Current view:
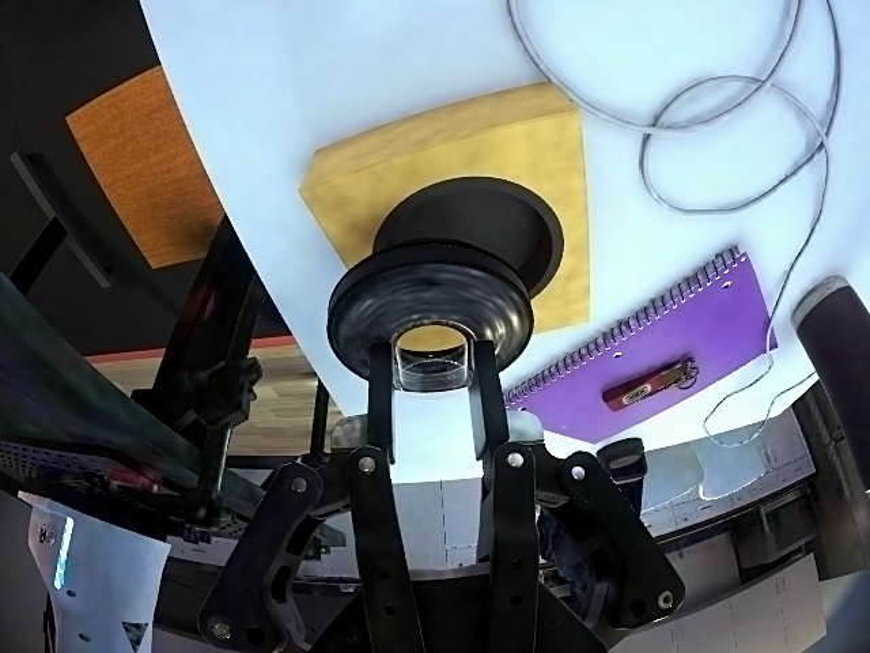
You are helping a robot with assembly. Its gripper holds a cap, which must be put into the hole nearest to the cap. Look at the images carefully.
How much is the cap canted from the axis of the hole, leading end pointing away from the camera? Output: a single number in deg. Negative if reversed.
+1.8
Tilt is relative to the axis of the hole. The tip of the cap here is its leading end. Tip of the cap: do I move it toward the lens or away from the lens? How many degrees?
Toward the lens, 1.8°
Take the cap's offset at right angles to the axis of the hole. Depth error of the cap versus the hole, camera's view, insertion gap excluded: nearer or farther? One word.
nearer
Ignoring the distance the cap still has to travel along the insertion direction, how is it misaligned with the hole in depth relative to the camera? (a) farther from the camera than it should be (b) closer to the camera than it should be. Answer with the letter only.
b
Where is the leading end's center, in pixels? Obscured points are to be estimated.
(429, 308)
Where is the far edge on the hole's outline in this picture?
(472, 315)
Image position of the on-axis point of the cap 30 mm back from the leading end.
(433, 372)
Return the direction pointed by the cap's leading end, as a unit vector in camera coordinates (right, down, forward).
[-0.05, -0.76, 0.64]
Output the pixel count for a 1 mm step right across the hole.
2.2
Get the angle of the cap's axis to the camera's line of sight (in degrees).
47.2°
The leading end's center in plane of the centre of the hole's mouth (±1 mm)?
No
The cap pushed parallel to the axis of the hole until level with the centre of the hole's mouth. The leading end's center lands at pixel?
(426, 254)
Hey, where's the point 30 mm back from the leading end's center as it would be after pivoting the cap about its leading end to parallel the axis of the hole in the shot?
(433, 374)
